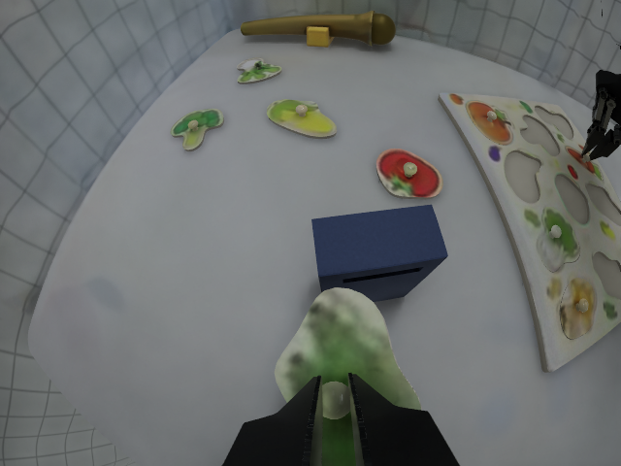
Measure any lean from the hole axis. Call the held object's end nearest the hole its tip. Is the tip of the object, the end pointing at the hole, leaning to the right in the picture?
No
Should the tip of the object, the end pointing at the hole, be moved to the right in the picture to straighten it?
Yes
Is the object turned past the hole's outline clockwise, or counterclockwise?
counterclockwise
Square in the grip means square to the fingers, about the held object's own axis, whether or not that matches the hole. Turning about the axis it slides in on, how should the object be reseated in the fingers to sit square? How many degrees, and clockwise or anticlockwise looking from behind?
25 degrees clockwise
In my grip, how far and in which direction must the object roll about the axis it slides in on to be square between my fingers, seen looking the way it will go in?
25° clockwise
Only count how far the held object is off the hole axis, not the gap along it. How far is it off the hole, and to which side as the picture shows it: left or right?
22 mm to the left
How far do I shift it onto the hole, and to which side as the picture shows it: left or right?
22 mm to the right
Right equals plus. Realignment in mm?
22 mm
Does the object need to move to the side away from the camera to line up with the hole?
Yes
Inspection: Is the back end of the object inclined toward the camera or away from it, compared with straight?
The back end is inclined 12° toward the camera.
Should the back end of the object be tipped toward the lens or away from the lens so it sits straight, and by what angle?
Away from the lens, 12°
